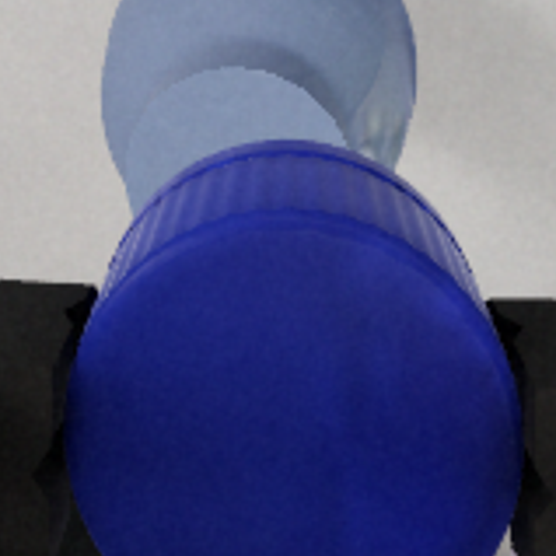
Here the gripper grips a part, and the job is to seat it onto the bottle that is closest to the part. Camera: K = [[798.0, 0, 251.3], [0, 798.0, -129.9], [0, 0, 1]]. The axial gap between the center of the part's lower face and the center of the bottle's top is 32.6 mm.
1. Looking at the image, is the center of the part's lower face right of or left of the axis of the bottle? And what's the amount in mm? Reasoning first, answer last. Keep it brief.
Leading end at (288, 325), bottle at (238, 182)
Gap along the axis ≈ 32.6 mm
Pushed straight on, it lands at (290, 198)
Its miss has a component of 52.5 px right
Scale that way ≈ 6.75 px/mm
Offset = 52.5 / 6.75 = 7.8 mm
=> Right, 7.8 mm
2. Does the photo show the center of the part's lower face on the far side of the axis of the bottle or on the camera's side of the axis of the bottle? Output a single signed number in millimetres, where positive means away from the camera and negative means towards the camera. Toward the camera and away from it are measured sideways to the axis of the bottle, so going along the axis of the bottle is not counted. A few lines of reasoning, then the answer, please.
Leading end at (288, 325), bottle at (238, 182)
Gap along the axis ≈ 32.6 mm
Pushed straight on, it lands at (290, 198)
Its miss has a component of 10.0 px away from the camera
Scale that way ≈ 6.71 px/mm
Offset = 10.0 / 6.71 = 1.5 mm
=> 1.5
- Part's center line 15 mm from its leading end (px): (288, 421)
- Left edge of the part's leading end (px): (102, 304)
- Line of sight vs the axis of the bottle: 22°
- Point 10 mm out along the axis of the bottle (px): (233, 212)
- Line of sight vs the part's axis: 29°
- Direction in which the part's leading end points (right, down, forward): [0.05, 0.01, 1.00]
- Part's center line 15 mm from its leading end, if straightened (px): (287, 423)
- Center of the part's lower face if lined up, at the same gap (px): (218, 303)
